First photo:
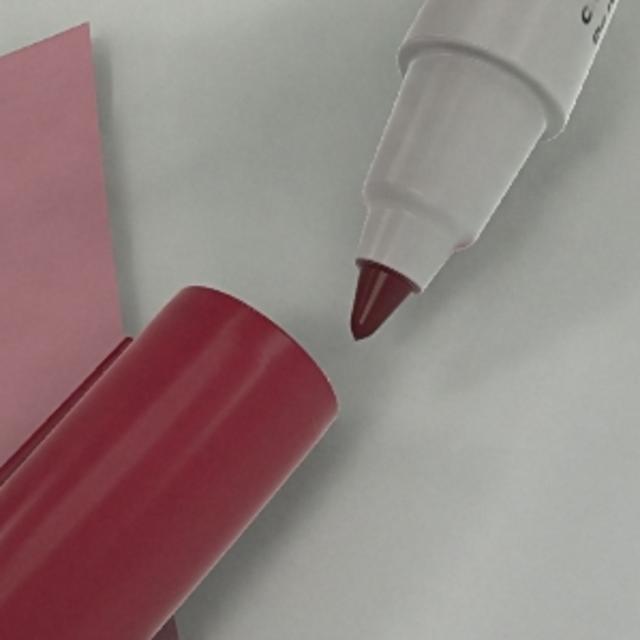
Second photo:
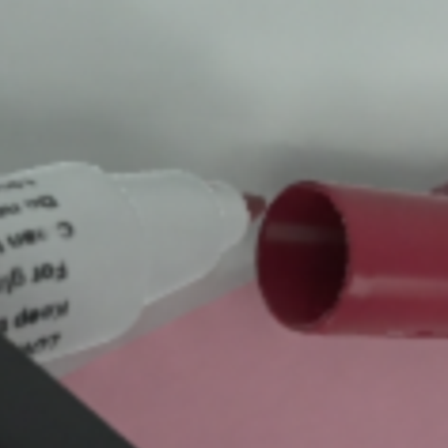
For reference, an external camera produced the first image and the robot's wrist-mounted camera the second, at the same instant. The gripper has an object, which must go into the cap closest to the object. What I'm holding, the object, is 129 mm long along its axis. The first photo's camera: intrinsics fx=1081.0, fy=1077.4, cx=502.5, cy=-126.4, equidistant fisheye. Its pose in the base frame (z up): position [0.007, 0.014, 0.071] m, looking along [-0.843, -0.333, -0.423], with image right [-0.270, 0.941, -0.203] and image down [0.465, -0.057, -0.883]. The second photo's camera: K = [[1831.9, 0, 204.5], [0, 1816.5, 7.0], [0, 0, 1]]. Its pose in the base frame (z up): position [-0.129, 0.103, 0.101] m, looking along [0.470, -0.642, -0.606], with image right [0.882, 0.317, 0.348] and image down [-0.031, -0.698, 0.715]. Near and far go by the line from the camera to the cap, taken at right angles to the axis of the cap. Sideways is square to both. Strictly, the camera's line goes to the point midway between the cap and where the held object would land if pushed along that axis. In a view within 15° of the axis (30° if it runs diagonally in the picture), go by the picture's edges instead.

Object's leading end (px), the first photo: x=355, y=341
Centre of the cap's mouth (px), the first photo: x=256, y=355
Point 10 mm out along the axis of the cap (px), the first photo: x=327, y=270
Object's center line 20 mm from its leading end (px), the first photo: x=455, y=140
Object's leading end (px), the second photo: x=266, y=202
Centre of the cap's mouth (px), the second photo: x=301, y=256
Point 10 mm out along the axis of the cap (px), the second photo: x=223, y=251
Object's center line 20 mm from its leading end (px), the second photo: x=125, y=240
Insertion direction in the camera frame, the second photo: [0.80, 0.12, 0.59]
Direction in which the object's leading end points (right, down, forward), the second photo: [0.67, -0.10, 0.74]
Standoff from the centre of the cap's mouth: 6.1 mm
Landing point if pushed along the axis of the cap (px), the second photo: x=313, y=206
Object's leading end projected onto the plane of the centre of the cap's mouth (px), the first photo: x=312, y=396

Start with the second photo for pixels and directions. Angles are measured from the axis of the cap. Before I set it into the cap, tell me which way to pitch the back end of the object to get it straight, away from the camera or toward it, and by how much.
Away from the camera by 11°

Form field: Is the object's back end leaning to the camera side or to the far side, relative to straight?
The back end leans 11° to the camera side.

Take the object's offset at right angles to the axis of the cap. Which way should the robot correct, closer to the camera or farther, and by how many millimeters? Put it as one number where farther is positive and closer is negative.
+1.4 mm

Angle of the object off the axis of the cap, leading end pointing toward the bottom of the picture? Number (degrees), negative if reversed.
-13

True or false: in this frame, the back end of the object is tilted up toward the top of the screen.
False
